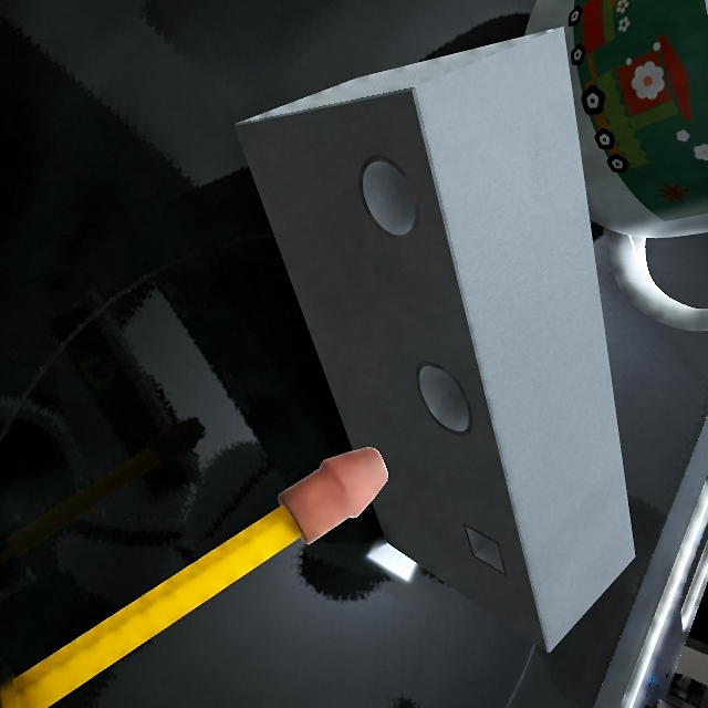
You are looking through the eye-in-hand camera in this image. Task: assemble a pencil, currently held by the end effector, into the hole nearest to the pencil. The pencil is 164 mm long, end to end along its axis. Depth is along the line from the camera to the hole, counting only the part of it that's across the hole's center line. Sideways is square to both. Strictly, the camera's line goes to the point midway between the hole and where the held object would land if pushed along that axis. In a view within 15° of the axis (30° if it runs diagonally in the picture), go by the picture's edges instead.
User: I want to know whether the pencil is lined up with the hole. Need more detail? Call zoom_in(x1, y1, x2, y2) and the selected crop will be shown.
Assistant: zoom_in(160, 290, 520, 650)
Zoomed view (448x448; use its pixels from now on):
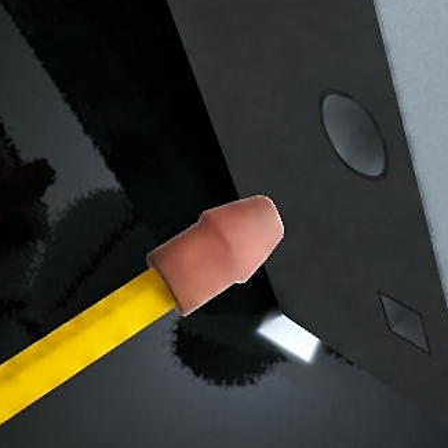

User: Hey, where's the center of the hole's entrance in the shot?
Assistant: (352, 135)

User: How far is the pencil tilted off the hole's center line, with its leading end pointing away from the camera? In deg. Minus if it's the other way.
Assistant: -8

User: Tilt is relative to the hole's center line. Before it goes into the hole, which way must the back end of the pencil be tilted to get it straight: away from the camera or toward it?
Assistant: The back end must be tilted 8° toward the camera.

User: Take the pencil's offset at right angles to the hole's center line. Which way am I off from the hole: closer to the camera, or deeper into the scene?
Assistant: Deeper into the scene.

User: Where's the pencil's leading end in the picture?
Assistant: (274, 213)

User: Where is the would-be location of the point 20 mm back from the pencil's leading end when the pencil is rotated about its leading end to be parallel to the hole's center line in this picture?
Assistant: (182, 282)

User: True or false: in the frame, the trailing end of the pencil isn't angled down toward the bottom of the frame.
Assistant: True

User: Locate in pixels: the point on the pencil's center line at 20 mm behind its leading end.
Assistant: (176, 278)

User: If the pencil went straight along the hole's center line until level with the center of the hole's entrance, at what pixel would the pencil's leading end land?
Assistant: (355, 152)

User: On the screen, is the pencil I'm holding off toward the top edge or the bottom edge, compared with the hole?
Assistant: bottom

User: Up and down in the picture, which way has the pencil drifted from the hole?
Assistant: Down

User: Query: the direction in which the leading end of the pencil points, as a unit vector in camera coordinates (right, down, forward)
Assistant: [0.82, -0.48, 0.32]
